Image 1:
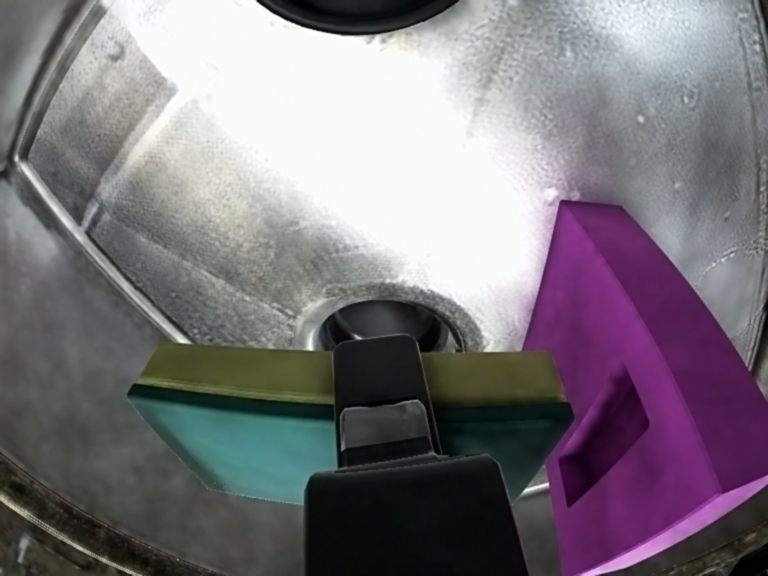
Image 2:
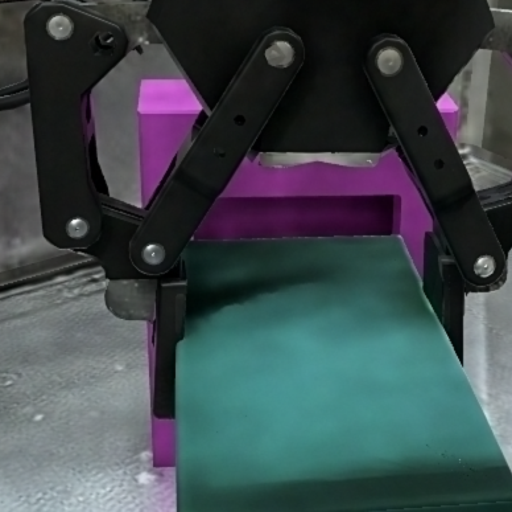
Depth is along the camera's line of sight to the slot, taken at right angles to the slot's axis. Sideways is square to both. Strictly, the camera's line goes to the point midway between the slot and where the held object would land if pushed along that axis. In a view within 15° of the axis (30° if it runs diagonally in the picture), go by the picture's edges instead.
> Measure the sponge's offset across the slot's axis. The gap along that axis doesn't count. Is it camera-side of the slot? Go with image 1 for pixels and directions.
Yes.

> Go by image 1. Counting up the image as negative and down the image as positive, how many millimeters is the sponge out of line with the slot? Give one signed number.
-3.9 mm
